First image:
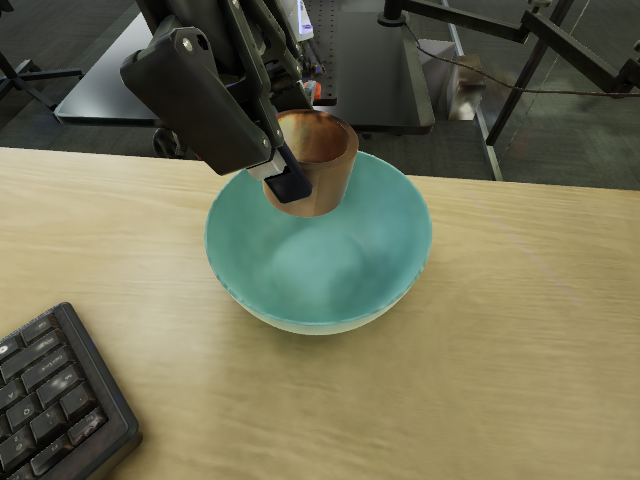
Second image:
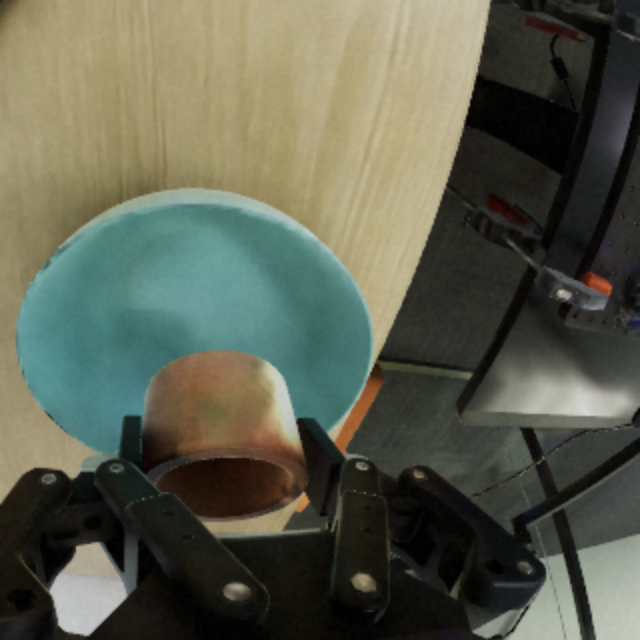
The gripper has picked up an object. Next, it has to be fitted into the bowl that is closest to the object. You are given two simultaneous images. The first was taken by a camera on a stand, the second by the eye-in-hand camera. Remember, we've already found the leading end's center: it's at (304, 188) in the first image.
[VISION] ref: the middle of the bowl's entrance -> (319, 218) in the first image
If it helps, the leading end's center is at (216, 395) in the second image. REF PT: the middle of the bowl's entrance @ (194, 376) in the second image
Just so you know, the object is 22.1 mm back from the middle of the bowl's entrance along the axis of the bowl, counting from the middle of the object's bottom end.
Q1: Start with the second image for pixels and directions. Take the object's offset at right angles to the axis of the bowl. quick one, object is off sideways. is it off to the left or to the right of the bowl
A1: to the right

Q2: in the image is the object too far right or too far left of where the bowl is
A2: too far right

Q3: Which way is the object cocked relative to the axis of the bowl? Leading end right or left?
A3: left

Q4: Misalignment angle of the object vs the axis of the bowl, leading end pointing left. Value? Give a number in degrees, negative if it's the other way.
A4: 2

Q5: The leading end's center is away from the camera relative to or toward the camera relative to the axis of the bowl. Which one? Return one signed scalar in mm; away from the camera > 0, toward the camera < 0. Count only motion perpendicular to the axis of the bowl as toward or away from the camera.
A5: -10.5

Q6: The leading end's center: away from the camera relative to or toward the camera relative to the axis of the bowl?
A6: toward

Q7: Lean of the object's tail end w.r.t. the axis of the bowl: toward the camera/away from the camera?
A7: away

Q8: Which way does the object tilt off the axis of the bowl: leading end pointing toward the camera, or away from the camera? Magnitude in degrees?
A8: 6° toward

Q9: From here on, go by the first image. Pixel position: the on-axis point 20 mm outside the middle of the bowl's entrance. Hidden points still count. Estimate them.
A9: (319, 199)

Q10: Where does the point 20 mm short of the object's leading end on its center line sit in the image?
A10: (306, 167)

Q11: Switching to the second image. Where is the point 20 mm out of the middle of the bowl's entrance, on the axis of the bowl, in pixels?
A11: (194, 408)

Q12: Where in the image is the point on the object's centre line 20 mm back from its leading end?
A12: (218, 436)

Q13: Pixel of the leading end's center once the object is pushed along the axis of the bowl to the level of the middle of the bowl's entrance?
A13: (214, 359)

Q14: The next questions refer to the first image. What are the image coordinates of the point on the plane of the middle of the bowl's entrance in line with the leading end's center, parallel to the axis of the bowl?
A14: (305, 209)
